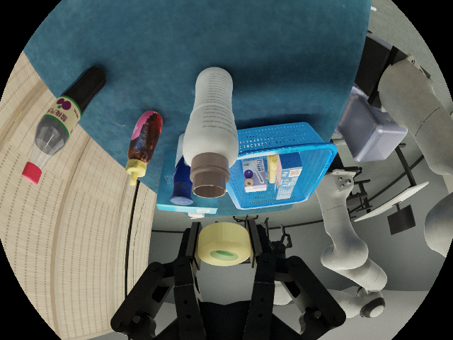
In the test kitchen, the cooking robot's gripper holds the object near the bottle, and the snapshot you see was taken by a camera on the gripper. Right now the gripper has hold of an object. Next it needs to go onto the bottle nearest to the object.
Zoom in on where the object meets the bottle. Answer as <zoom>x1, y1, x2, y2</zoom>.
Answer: <zoom>150, 130, 280, 260</zoom>
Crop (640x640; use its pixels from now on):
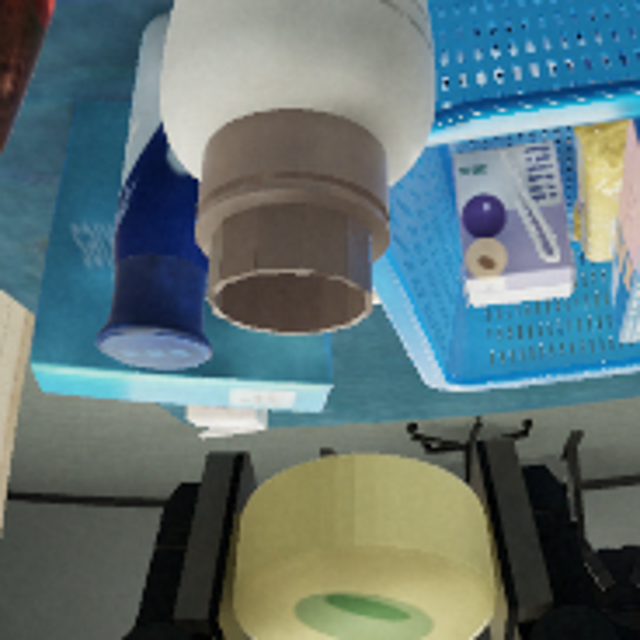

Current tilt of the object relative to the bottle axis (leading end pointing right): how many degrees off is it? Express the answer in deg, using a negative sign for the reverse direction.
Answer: 1

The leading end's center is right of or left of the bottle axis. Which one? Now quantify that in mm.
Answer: Right, 13.1 mm

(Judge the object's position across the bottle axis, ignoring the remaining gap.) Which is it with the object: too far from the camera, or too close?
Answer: Too close to the camera, 17.0 mm.

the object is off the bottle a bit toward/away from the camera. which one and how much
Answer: toward, 17.0 mm

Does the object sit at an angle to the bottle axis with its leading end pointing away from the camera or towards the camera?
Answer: Away

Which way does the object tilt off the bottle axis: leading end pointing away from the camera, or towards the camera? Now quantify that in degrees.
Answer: Away, 27°
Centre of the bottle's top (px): [291, 305]
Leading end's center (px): [362, 525]
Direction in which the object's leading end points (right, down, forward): [-0.03, -0.53, 0.85]
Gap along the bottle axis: 47.0 mm
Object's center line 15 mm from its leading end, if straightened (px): [364, 614]
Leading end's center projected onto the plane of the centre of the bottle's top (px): [358, 269]
